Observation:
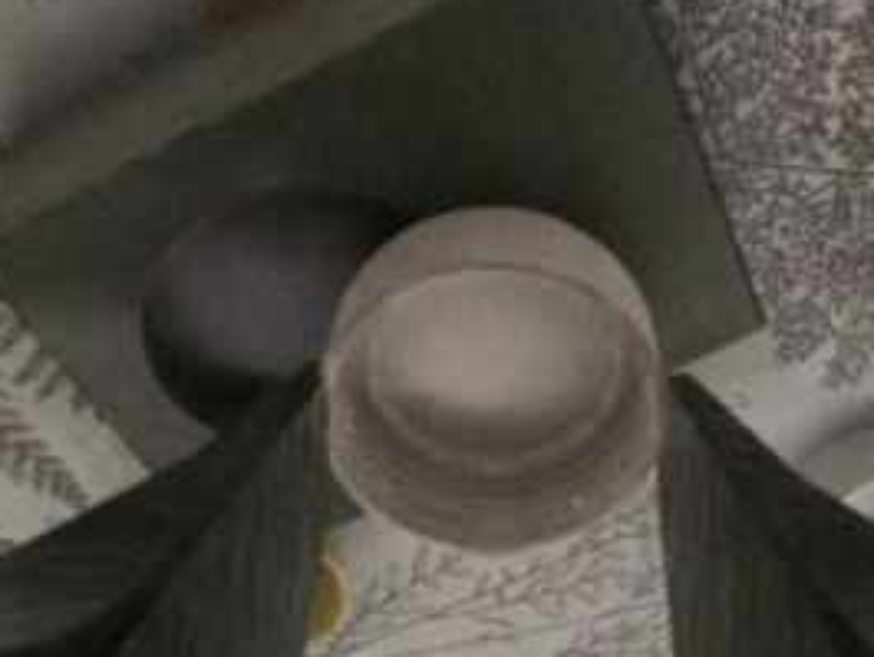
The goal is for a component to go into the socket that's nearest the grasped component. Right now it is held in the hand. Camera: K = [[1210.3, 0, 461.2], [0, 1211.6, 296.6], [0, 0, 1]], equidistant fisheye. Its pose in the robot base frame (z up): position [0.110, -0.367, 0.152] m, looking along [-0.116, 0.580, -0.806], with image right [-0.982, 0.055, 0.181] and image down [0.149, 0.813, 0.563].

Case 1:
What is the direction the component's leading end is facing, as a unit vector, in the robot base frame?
[-0.21, 0.15, -0.97]
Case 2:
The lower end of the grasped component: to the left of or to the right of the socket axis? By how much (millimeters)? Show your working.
Leading end at [493, 349], socket at [301, 327]
Gap along the axis ≈ 7.4 mm
Pushed straight in, it lands at [482, 315]
Its miss has a component of 179.1 px to the right
Scale that way ≈ 7.77 px/mm
Offset = 179.1 / 7.77 = 23.1 mm
Final answer: 23.1 mm right
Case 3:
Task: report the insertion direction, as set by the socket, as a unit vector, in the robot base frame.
[0.00, 0.00, -1.00]
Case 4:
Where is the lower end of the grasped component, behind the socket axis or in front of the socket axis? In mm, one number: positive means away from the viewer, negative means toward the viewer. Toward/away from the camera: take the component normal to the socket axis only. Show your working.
Leading end at [493, 349], socket at [301, 327]
Gap along the axis ≈ 7.4 mm
Pushed straight in, it lands at [482, 315]
Its miss has a component of 28.7 px away from the viewer
Scale that way ≈ 6.26 px/mm
Offset = 28.7 / 6.26 = 4.6 mm
Final answer: +4.6
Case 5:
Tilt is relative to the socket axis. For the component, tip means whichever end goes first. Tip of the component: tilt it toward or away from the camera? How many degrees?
Toward, 10°
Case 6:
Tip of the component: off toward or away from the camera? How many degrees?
Away, 10°
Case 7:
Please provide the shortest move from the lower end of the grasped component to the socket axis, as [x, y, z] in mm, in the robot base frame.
[23.4, -2.4, 0.0]
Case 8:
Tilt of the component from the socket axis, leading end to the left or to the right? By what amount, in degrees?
11° right
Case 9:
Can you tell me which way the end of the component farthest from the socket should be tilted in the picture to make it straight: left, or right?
Right
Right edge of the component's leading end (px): [649, 327]
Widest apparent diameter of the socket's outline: 319 px
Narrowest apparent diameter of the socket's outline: 259 px
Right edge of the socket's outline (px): [457, 291]
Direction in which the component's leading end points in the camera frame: [0.04, -0.45, 0.89]
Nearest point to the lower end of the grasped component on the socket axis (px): [305, 363]
